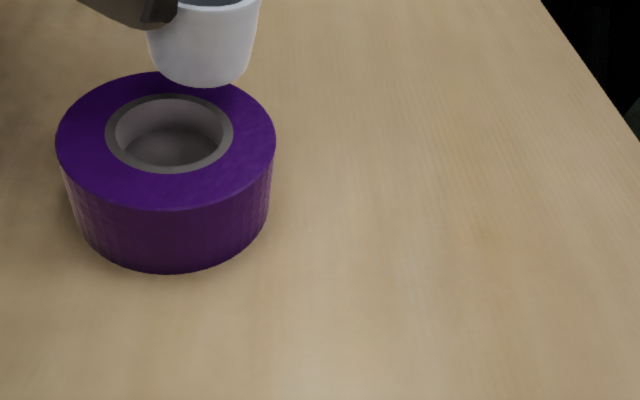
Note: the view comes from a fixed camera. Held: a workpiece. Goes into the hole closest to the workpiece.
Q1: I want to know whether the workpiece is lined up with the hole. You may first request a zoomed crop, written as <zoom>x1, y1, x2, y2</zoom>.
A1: <zoom>50, 0, 300, 250</zoom>
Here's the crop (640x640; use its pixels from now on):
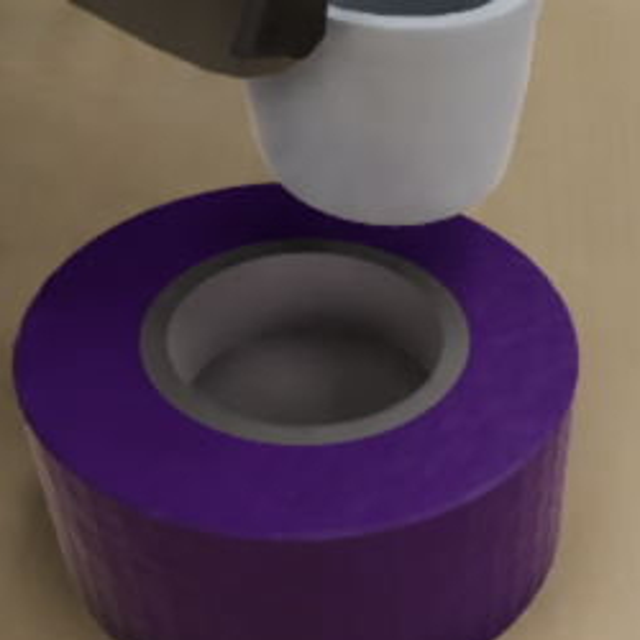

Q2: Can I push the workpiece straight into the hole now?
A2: Not yet. Shift the workpiece 0.0087 m to the left and 0.0096 m toward the viewer. Then guide it straight in.

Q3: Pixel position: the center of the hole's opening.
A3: [309, 333]

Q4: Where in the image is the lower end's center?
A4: [385, 159]

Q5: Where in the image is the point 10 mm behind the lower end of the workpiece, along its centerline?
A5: [385, 72]

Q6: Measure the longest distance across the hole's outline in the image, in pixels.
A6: 277 px

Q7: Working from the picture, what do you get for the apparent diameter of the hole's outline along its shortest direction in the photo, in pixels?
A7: 173 px

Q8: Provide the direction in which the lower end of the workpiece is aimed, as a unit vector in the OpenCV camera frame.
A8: [-0.17, 0.67, 0.73]

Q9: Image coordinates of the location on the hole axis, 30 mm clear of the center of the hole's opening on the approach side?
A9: [289, 77]

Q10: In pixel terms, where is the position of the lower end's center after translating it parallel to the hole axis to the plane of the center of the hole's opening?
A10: [388, 278]

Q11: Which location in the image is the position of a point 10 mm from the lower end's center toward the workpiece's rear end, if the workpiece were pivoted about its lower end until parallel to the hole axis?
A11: [383, 71]
